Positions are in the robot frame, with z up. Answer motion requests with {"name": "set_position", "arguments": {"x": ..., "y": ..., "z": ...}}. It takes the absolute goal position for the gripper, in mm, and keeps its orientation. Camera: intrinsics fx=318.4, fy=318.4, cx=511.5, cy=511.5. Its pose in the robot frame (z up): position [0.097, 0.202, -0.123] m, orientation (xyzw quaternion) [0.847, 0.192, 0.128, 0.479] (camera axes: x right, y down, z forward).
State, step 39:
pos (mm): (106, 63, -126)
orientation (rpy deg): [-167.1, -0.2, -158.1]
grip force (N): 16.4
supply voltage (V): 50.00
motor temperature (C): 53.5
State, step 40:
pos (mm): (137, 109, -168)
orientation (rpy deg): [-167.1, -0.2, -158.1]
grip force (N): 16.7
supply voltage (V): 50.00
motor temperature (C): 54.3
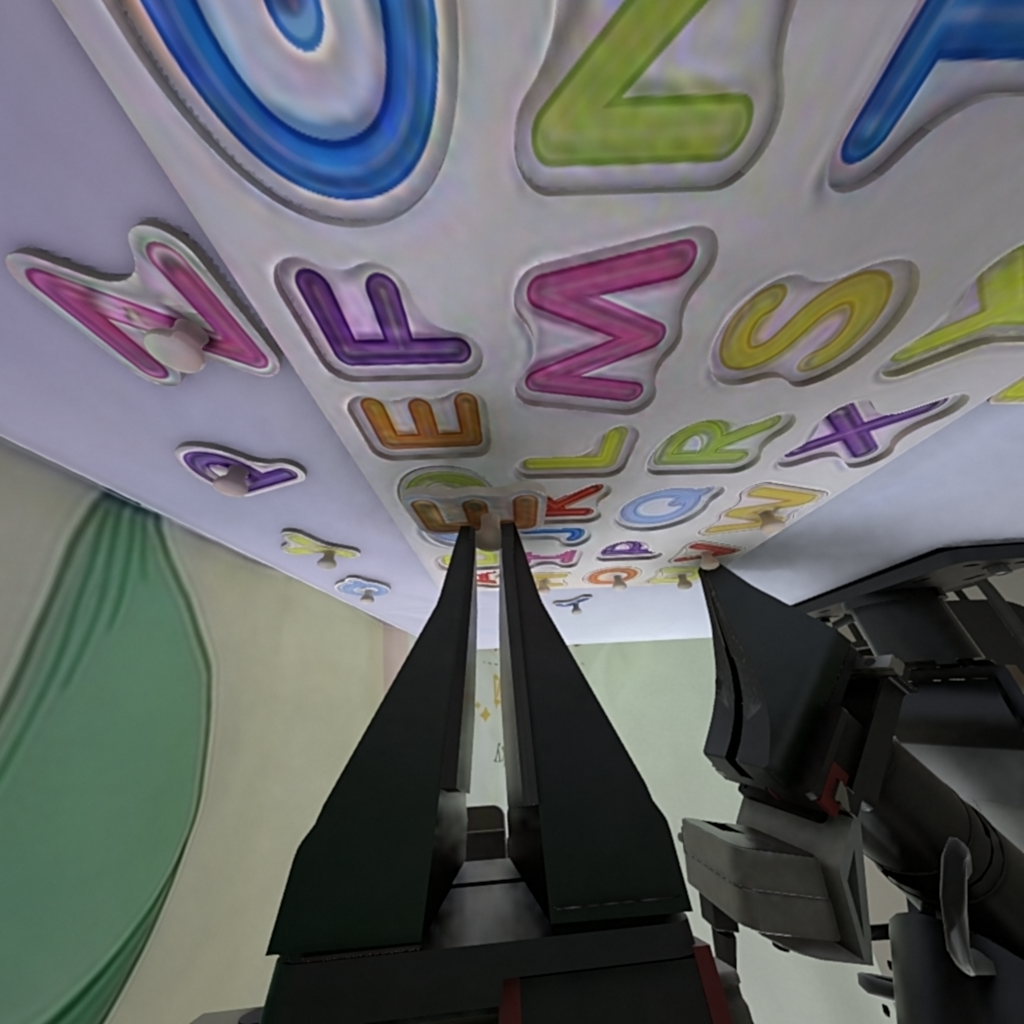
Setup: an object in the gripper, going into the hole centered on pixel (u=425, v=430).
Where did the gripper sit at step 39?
(106, 63, -126)

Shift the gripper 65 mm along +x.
{"name": "set_position", "arguments": {"x": 202, "y": 109, "z": -168}}
